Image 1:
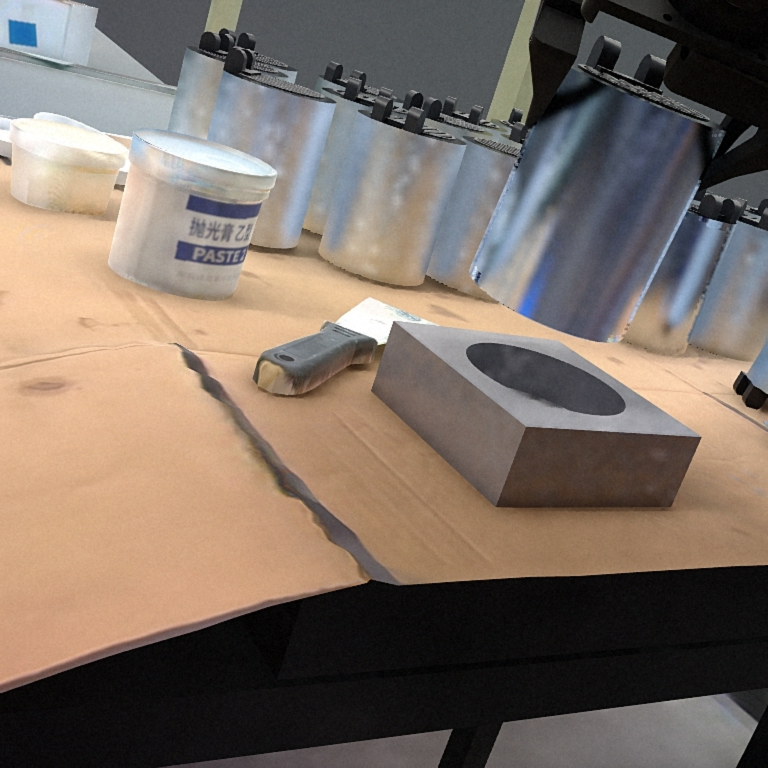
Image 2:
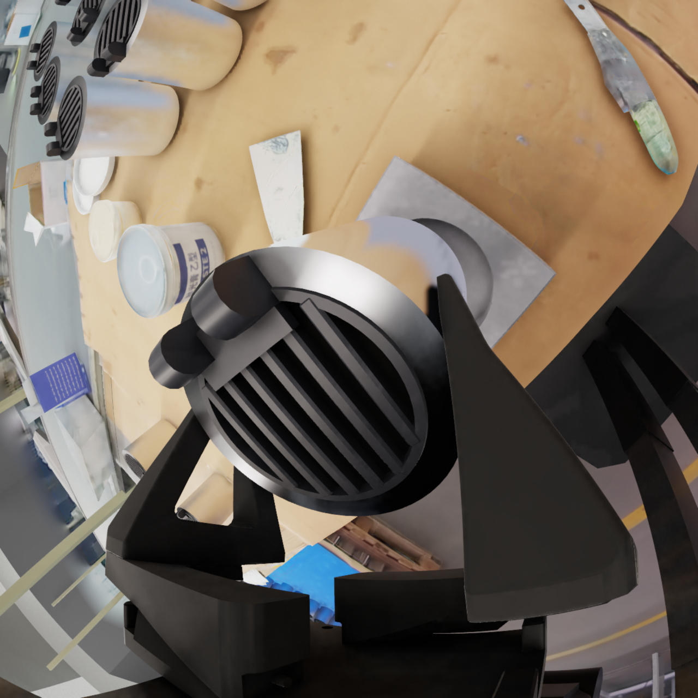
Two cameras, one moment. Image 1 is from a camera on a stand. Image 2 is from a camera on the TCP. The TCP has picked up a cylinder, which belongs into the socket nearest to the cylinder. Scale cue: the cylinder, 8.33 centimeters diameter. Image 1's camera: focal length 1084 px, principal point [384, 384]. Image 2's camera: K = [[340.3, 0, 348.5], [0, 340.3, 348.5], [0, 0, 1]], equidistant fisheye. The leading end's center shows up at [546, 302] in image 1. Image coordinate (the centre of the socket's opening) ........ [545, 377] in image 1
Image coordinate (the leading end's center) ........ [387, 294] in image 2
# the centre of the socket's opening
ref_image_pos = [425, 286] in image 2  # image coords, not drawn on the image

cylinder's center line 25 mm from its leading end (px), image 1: [567, 256]
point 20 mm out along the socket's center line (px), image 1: [559, 341]
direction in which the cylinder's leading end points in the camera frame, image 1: [-0.35, 0.86, 0.37]
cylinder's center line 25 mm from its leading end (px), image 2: [376, 309]
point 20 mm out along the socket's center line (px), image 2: [418, 294]
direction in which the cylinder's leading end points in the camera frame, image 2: [0.31, -0.42, 0.85]
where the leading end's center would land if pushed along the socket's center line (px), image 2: [403, 281]
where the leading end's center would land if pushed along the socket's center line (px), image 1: [522, 365]
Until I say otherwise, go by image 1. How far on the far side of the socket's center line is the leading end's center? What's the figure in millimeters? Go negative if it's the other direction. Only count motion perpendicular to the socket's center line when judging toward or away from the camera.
5.4
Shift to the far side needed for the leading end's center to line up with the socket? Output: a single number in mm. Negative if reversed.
-5.4
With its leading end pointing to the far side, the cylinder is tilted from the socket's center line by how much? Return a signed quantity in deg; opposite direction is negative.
2.3
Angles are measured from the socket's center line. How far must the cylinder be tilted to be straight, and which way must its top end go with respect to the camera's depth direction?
2.3 degrees, top end away from the camera
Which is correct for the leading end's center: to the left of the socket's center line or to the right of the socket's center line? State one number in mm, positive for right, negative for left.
-12.8
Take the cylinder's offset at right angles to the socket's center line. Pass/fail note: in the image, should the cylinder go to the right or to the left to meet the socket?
To the right
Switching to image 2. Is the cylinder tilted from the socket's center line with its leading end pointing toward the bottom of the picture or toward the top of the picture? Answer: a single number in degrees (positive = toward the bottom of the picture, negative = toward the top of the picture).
-1.1
